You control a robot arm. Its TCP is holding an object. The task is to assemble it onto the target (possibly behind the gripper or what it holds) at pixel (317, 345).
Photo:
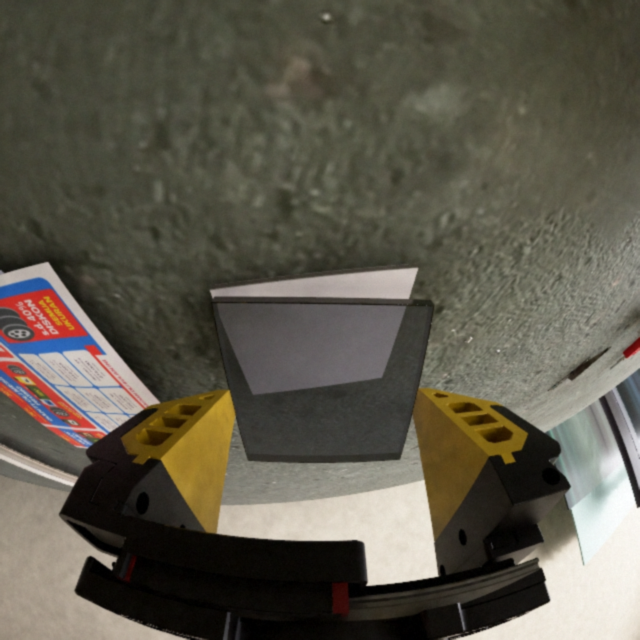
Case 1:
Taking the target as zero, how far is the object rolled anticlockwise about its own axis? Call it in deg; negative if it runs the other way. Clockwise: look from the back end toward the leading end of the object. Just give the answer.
-1
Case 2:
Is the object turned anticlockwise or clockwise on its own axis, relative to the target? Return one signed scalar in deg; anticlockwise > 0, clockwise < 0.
-1
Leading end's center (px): (323, 392)
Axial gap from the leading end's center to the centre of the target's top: 24.6 mm
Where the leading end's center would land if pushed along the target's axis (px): (315, 346)
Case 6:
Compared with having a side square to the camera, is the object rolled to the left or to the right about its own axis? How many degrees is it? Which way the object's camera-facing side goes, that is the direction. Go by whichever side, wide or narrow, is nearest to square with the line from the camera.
0 deg
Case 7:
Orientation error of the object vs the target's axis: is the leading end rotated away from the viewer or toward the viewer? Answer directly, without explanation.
Away
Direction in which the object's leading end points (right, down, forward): [0.00, -0.48, 0.88]
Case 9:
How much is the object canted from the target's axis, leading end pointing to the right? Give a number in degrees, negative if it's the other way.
+6
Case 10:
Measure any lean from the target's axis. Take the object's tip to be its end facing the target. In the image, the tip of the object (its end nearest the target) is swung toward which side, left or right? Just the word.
right
